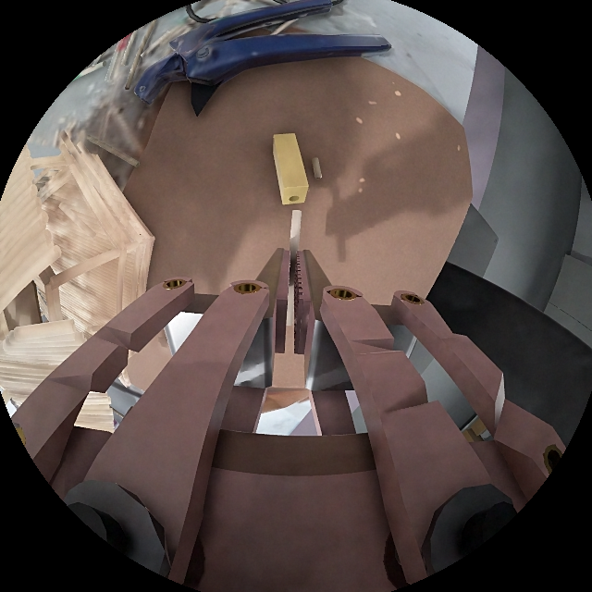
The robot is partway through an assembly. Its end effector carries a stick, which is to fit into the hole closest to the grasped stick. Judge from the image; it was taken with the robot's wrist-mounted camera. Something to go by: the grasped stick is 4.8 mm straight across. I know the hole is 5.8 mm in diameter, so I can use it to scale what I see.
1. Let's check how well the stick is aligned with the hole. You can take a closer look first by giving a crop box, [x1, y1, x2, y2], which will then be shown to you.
[260, 180, 360, 280]
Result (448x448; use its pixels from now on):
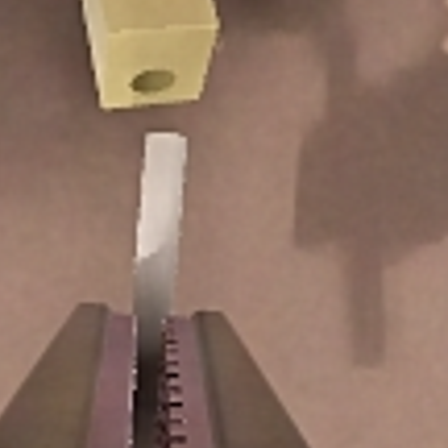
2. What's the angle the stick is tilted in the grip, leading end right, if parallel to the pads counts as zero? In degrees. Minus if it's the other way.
1
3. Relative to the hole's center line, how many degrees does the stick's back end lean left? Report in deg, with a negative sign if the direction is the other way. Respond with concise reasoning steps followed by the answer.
Leading end at [166, 137]
30 mm back along its center line: [146, 384]
If it were straight, that would be at [213, 374]
The difference has a component of 68.7 px left
At about 8.69 px/mm, that's 68.7 / 8.69 = 7.9 mm
Its back end leans asin(7.9 / 30) = 15° that way, so its leading end points right
Final answer: 15
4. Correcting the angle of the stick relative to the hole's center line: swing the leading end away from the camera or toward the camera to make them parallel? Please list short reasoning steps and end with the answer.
If it were straight, the stick would be seen about 63° from end-on
It's seen about 75° from end-on
Its back end leans 75 - 63 = 12° away from the camera, so its leading end points toward the camera
Final answer: away
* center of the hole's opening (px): [153, 81]
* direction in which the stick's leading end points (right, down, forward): [0.08, -0.99, -0.14]
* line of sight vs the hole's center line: 60 degrees
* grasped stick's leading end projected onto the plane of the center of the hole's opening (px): [154, 81]
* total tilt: 19 degrees
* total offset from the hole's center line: 0.2 mm
